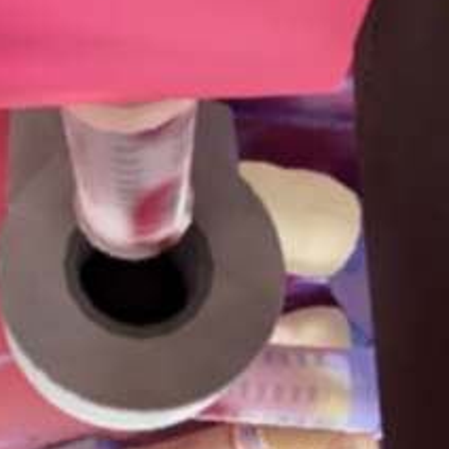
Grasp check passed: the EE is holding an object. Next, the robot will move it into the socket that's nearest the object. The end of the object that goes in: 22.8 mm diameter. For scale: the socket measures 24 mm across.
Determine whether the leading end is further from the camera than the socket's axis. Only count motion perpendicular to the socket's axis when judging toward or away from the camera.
yes
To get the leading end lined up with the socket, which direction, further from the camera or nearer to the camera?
nearer
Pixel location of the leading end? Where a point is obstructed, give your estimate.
(133, 204)
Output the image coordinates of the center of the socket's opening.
(138, 265)
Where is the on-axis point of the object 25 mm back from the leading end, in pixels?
(130, 156)
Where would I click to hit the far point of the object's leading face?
(146, 151)
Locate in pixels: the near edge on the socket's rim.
(123, 324)
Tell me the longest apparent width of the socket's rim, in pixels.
126
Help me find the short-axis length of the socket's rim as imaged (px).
117
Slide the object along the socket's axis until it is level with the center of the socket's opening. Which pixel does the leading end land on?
(132, 208)
